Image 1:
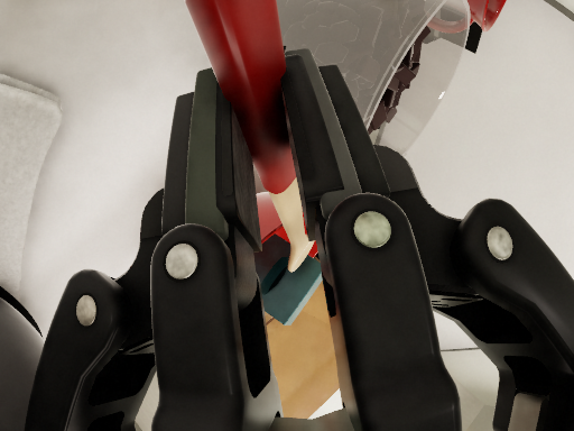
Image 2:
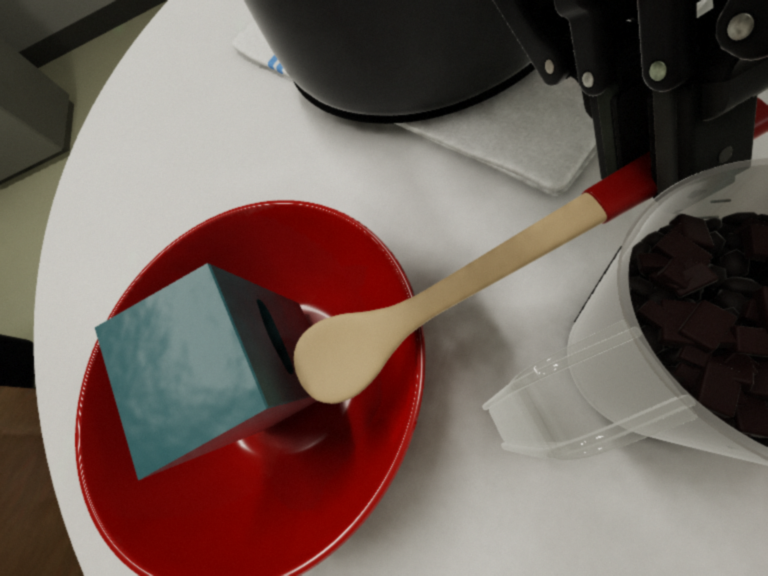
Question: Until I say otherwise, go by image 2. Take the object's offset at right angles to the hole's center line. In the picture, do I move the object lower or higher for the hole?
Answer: Move it higher in the picture.

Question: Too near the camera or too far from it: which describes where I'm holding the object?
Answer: Too near the camera.
